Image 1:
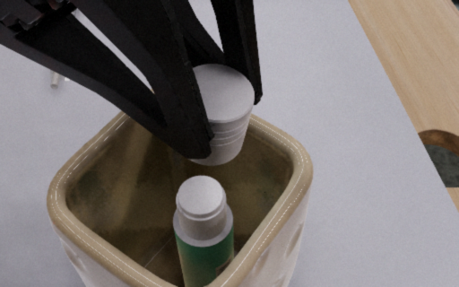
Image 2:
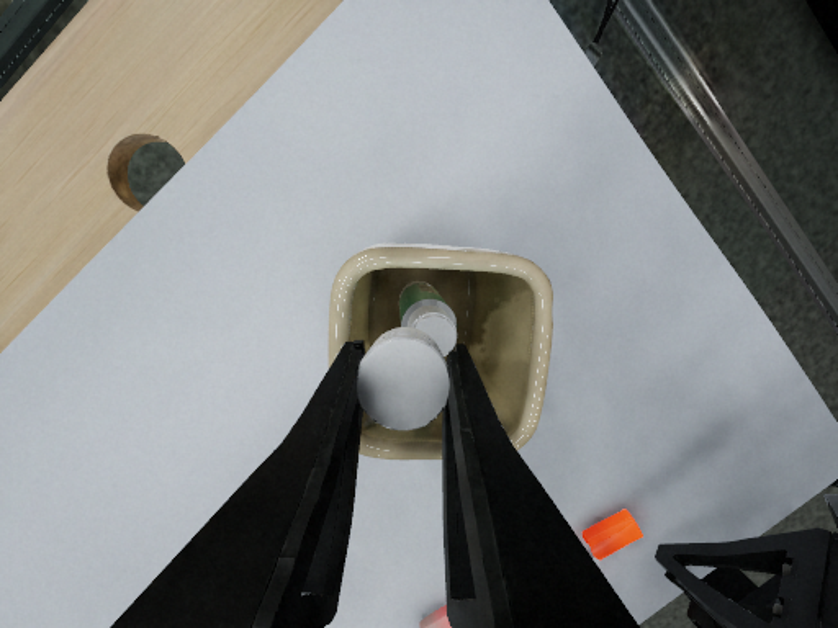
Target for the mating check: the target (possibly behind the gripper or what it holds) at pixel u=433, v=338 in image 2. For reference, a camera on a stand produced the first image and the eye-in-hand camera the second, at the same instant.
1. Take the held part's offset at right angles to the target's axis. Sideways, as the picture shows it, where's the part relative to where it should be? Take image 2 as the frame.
Too far left
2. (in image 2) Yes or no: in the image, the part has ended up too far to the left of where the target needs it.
Yes
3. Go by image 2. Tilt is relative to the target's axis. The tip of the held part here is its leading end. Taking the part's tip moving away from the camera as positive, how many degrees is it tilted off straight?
8°
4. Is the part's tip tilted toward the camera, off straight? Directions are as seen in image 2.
No.
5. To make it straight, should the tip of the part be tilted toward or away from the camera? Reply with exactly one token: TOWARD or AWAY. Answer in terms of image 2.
TOWARD
